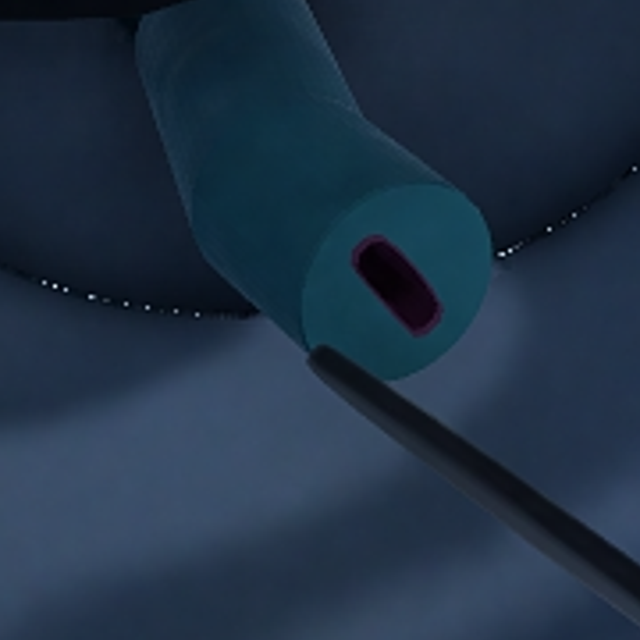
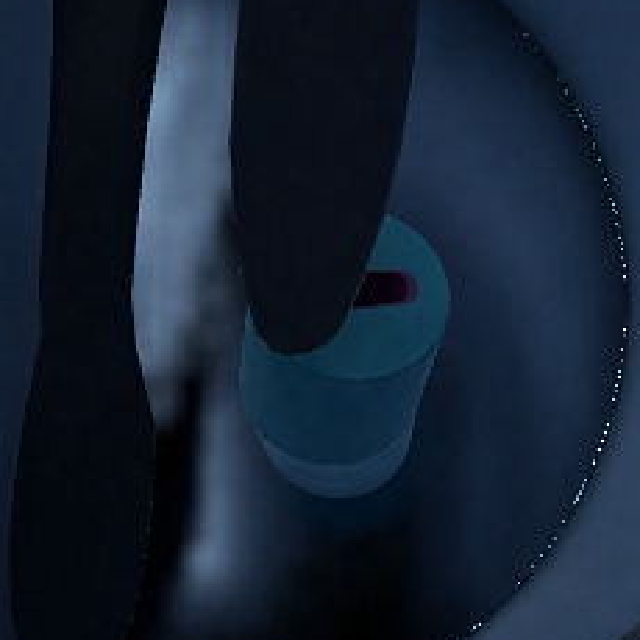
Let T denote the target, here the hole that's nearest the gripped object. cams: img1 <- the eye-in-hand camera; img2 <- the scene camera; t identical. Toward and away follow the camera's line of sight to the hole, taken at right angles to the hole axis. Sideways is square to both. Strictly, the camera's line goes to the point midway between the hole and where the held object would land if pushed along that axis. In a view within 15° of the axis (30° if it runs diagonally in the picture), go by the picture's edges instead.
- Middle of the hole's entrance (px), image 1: (398, 284)
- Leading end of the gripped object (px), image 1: (326, 364)
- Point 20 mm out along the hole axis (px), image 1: (513, 380)
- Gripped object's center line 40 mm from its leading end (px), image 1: (596, 562)
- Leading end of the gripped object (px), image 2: (297, 342)
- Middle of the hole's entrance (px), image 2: (352, 290)
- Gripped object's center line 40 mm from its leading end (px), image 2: (322, 56)
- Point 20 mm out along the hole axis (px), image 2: (376, 185)
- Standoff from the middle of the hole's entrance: 10.3 mm
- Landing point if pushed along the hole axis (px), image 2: (289, 389)
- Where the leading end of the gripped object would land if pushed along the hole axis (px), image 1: (271, 313)
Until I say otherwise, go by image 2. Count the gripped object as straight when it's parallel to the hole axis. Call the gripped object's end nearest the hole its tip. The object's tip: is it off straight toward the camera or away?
Toward, by 3.1°.
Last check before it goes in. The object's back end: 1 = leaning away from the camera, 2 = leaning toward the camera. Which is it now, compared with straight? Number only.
1
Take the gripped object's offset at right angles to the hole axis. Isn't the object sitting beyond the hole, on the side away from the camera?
No
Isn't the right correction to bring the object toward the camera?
No
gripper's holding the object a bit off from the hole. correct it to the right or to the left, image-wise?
to the right
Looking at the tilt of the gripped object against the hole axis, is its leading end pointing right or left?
Right
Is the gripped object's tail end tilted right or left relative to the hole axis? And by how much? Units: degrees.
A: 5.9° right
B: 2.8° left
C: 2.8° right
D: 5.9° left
B
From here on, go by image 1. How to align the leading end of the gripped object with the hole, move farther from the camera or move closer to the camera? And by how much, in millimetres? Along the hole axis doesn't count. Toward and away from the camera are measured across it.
Farther, 9.0 mm
